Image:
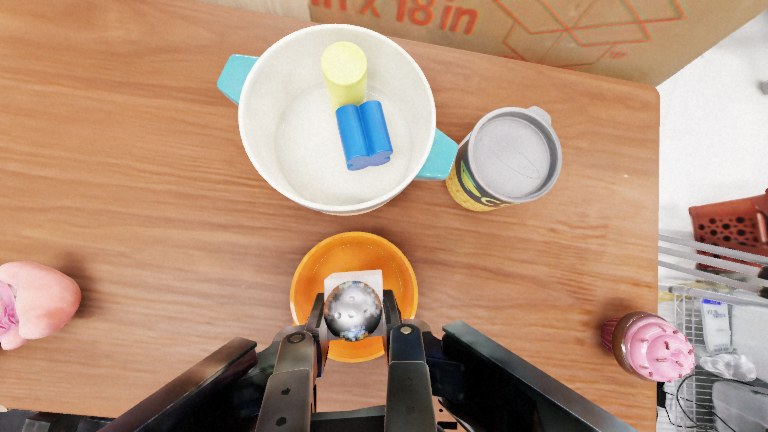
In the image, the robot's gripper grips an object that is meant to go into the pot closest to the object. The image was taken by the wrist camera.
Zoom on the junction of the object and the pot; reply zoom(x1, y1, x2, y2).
zoom(160, 120, 420, 380)
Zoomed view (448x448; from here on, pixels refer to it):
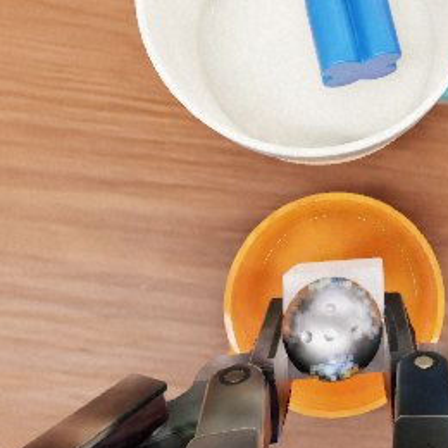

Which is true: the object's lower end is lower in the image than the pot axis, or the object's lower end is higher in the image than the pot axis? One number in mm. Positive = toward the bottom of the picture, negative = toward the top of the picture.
+0.3

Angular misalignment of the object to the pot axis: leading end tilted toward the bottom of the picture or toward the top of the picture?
down

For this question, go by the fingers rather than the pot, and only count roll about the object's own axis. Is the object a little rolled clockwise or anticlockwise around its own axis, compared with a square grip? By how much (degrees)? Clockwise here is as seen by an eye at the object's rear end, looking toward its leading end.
1° anticlockwise
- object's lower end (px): (341, 305)
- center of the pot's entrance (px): (336, 302)
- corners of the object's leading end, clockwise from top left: (295, 263), (382, 257), (388, 347), (299, 355)
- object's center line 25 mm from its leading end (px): (339, 311)
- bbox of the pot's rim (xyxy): [231, 199, 437, 409]
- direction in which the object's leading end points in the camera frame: [-0.06, 0.20, 0.98]
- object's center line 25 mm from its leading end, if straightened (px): (340, 318)
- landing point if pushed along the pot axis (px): (341, 303)
